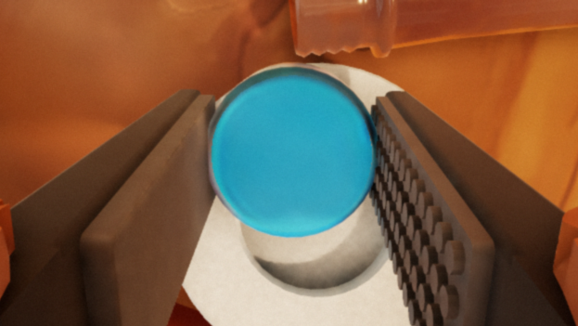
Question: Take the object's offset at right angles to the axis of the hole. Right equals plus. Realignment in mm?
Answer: 5.8 mm
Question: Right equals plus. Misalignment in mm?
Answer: -5.8 mm
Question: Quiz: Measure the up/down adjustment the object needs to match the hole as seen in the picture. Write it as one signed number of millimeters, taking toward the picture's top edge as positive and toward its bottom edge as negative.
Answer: -16.5 mm
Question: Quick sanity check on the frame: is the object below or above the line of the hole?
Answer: Above
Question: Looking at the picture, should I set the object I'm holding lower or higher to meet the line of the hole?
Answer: lower
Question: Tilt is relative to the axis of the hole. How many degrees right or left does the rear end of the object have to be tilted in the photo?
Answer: 1.6° right.
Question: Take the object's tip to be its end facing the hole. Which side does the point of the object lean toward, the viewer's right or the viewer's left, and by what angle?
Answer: The viewer's right, 1.6°
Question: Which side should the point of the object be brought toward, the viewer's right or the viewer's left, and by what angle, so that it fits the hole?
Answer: The viewer's left, 1.6°
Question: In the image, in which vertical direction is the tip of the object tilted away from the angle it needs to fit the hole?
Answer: Up
